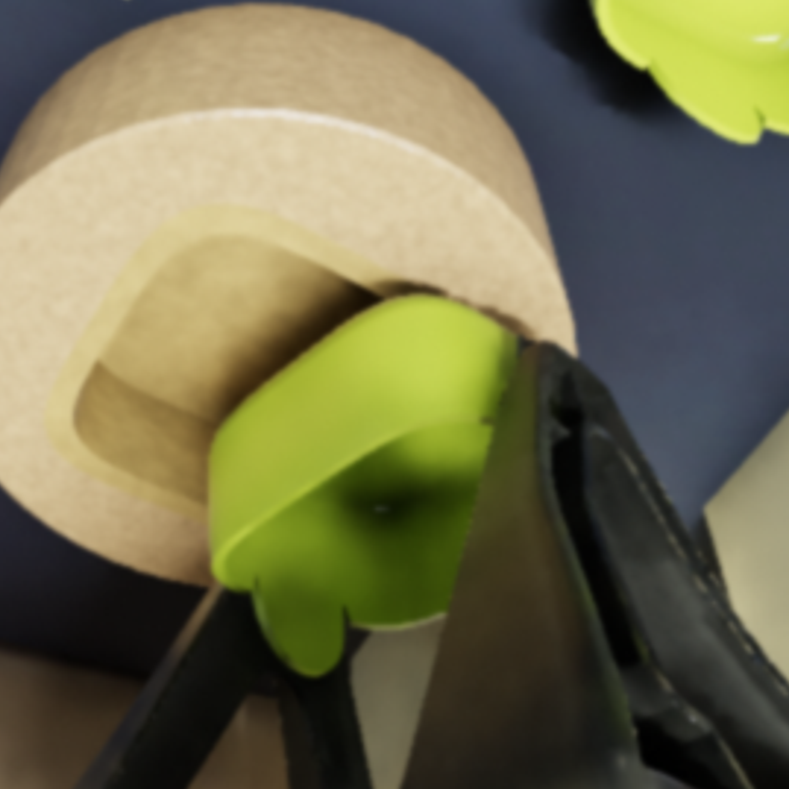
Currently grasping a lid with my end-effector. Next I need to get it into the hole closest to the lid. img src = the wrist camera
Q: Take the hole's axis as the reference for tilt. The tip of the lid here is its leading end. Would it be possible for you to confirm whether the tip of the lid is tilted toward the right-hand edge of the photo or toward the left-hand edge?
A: It is tilted toward the left-hand edge.
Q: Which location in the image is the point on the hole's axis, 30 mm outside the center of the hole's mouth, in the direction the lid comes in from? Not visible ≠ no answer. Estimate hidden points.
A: [247, 564]
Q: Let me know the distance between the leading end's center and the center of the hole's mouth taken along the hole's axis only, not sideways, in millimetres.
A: 3.8
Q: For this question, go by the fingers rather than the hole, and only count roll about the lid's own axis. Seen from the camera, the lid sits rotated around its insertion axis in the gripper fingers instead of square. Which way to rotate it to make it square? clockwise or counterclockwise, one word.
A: counterclockwise
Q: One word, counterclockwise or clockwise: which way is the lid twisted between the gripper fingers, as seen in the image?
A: clockwise
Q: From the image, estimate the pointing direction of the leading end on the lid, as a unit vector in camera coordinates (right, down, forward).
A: [-0.15, -0.82, 0.55]
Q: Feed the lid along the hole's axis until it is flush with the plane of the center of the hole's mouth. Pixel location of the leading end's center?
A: [390, 383]
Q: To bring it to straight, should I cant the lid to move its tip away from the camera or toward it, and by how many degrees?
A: Tip away from the camera, 11°
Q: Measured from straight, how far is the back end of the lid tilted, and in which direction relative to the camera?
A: 11°, away from the camera
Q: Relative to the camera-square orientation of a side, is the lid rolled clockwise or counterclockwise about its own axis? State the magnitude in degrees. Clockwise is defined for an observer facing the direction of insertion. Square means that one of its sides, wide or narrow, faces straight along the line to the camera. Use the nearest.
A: 36 degrees counterclockwise
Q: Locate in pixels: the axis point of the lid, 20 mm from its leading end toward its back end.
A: [418, 529]
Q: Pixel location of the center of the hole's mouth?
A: [256, 396]
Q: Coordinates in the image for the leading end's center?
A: [392, 402]
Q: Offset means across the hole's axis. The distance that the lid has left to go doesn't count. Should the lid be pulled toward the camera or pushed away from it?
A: pushed
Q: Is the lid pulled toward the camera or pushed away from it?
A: pulled
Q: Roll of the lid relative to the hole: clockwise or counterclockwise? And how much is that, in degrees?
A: 11 degrees clockwise
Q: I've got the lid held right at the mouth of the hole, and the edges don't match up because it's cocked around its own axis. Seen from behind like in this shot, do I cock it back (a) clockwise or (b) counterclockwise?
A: b
